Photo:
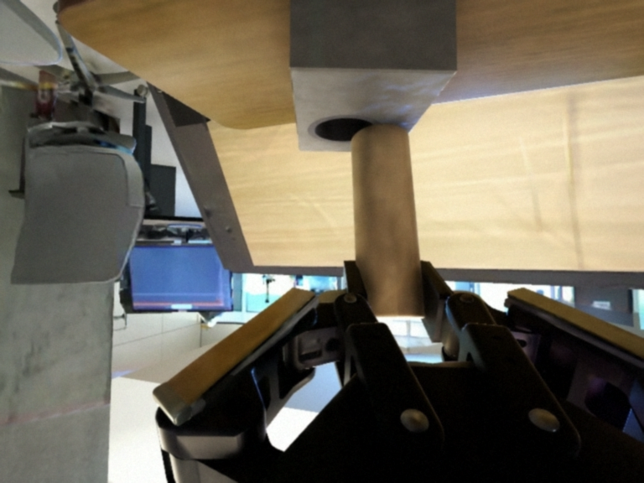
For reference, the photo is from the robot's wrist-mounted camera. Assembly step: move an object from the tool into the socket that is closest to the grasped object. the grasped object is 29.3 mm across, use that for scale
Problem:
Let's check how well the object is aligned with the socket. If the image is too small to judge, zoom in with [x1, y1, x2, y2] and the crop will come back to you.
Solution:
[210, 90, 510, 390]
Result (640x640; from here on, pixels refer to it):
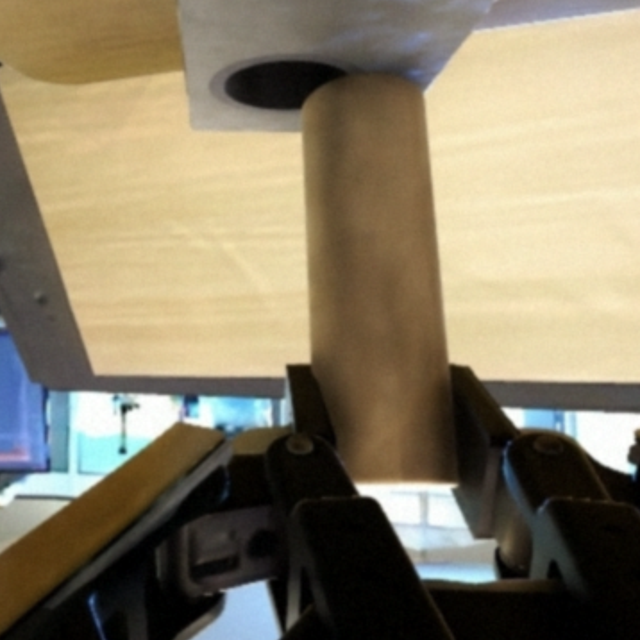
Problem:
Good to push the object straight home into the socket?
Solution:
Not yet. Swing the object's tail end 2° left and 13° to the far side, pivoting on its leading end. Move the object 17 mm left and 6 mm to the near side. Then push it straight in.
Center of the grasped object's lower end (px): x=362, y=107
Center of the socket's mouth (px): x=288, y=87
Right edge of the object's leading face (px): x=423, y=103
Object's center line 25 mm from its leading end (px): x=368, y=202
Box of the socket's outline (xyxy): [223, 60, 354, 109]
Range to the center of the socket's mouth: 18.1 cm
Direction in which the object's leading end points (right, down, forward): [-0.01, -0.96, 0.28]
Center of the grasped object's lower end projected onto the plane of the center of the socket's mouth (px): x=361, y=94
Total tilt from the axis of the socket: 13°
